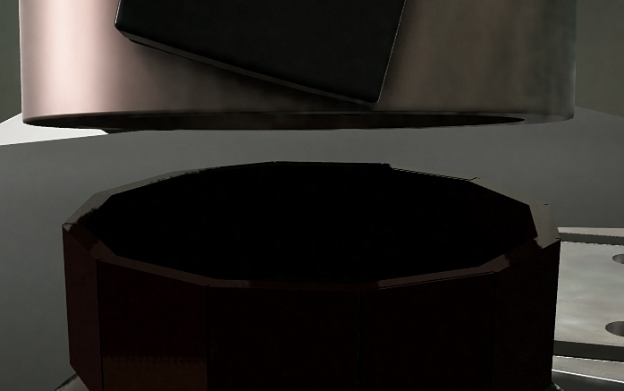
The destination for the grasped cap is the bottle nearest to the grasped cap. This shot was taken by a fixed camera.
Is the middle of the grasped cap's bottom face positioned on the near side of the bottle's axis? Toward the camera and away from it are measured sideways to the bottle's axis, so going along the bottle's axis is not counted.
No
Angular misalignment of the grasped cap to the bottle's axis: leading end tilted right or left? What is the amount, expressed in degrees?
0 degrees
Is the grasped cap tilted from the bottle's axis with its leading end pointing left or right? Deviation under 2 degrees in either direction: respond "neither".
neither
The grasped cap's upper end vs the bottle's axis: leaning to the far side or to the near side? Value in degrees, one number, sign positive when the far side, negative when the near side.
13
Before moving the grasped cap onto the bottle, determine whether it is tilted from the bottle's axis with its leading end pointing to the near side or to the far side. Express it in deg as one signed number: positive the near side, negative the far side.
13
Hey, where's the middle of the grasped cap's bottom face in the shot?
(294,123)
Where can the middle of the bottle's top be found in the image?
(309,213)
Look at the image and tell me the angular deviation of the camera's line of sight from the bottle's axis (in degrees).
75
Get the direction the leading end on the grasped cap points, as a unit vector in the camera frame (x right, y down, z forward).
[0.01, 1.00, 0.09]
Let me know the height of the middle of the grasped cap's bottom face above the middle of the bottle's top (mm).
7.9
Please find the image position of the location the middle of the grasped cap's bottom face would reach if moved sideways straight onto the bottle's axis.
(310,134)
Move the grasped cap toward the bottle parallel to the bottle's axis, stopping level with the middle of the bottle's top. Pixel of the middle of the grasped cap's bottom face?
(294,199)
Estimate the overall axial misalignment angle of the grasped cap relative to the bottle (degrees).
13
